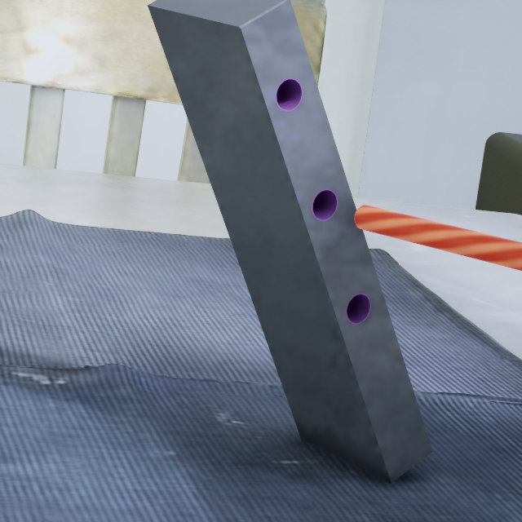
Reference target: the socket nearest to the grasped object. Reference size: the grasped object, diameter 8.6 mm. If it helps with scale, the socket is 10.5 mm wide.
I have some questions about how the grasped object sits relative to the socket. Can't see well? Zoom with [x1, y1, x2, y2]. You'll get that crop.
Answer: [280, 130, 430, 280]
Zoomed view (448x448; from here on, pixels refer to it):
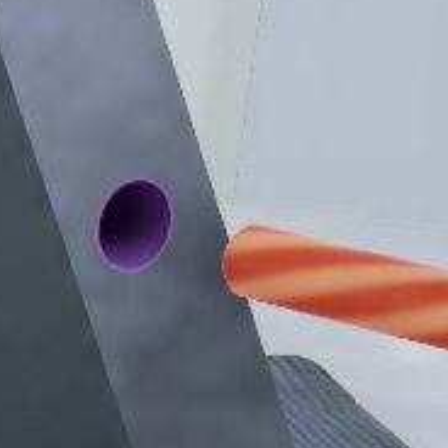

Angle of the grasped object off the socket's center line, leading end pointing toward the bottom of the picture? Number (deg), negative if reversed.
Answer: 3

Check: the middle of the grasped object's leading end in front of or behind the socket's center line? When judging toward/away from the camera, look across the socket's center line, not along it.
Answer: Behind

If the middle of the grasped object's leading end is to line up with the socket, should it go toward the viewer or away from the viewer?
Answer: Toward
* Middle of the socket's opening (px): (134, 224)
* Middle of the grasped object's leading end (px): (249, 260)
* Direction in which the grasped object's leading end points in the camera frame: [-0.59, -0.18, 0.78]
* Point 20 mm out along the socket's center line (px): (242, 261)
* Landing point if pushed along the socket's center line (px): (166, 232)
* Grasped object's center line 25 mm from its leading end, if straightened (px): (391, 308)
